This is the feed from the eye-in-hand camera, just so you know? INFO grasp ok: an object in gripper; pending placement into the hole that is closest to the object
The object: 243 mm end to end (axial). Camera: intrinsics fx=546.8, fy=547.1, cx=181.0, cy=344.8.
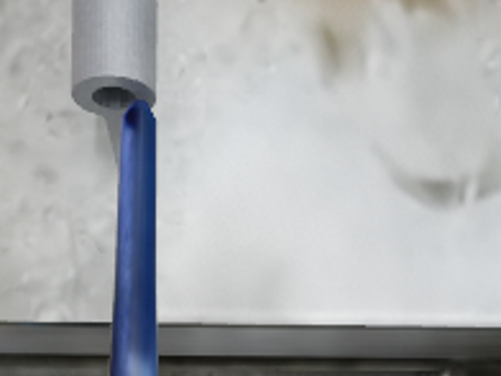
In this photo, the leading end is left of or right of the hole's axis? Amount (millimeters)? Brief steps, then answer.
Leading end at (139, 104), hole at (114, 98)
Gap along the axis ≈ 1.7 mm
Pushed straight in, it lands at (139, 98)
Its miss has a component of 25.1 px right
Scale that way ≈ 3.64 px/mm
Offset = 25.1 / 3.64 = 6.9 mm
Answer: 6.9 mm right

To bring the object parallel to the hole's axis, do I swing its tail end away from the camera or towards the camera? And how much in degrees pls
1 deg towards

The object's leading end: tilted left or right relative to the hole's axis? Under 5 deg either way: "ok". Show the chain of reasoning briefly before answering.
Leading end at (139, 104)
50 mm back along its center line: (136, 284)
If it were straight, that would be at (137, 284)
The difference has a component of 1.1 px left
At about 3.69 px/mm, that's 1.1 / 3.69 = 0.3 mm
Its tail end leans asin(0.3 / 50) = 0° that way
Answer: ok
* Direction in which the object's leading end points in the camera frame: [0.01, -1.00, 0.03]
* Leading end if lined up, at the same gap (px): (114, 104)
